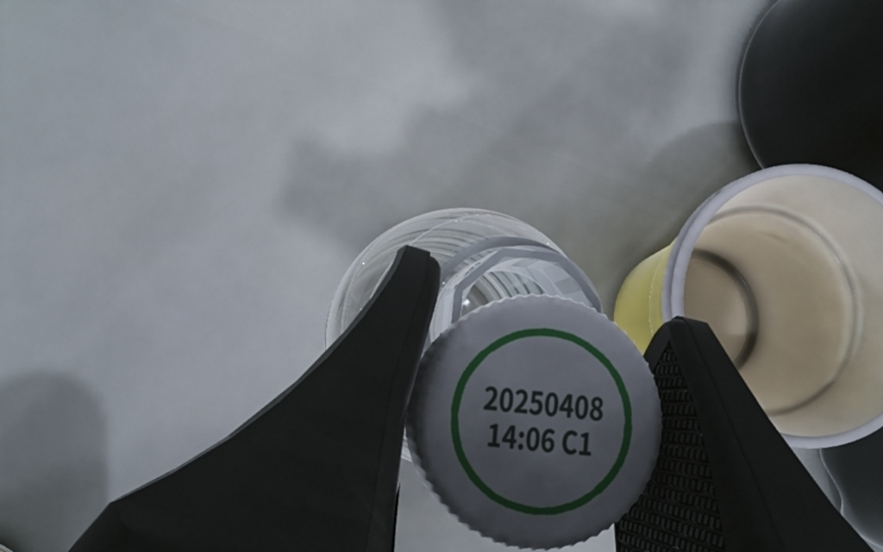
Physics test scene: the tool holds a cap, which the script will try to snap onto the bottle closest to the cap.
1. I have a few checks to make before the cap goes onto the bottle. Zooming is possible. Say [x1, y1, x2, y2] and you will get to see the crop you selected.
[320, 92, 780, 552]
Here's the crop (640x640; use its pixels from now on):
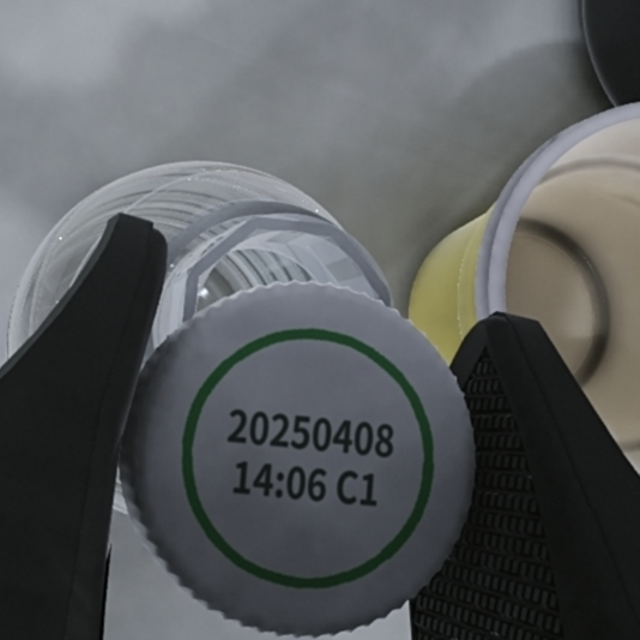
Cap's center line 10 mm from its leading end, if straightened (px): (301, 459)
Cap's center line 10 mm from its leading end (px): (299, 455)
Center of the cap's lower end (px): (278, 453)
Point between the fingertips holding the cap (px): (300, 333)
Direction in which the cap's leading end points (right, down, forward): [-0.11, 0.12, 0.99]
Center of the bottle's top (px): (288, 324)

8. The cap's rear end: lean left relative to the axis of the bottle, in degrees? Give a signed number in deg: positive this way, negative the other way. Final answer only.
1

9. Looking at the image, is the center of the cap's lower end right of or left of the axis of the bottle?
Left

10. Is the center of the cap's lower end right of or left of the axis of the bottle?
Left

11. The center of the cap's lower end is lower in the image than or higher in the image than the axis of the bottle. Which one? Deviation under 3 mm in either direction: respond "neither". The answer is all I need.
Lower

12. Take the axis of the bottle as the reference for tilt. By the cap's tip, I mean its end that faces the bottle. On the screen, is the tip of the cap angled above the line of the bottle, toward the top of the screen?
No
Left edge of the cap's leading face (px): (116, 454)
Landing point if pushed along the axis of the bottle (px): (239, 443)
